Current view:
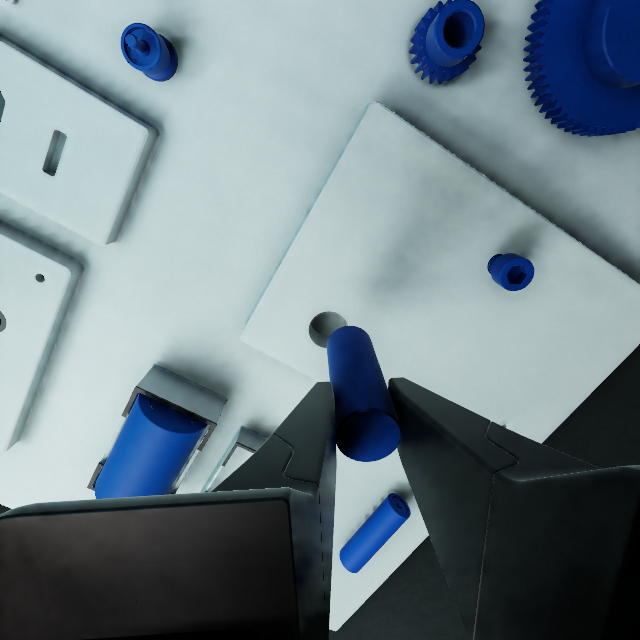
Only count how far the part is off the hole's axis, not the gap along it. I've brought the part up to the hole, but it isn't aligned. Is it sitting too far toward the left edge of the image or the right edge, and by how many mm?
The right edge, 7 mm
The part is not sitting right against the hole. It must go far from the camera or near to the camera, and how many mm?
Far from the camera, by 4 mm.
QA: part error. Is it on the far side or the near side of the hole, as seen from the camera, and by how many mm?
Near side, 4 mm
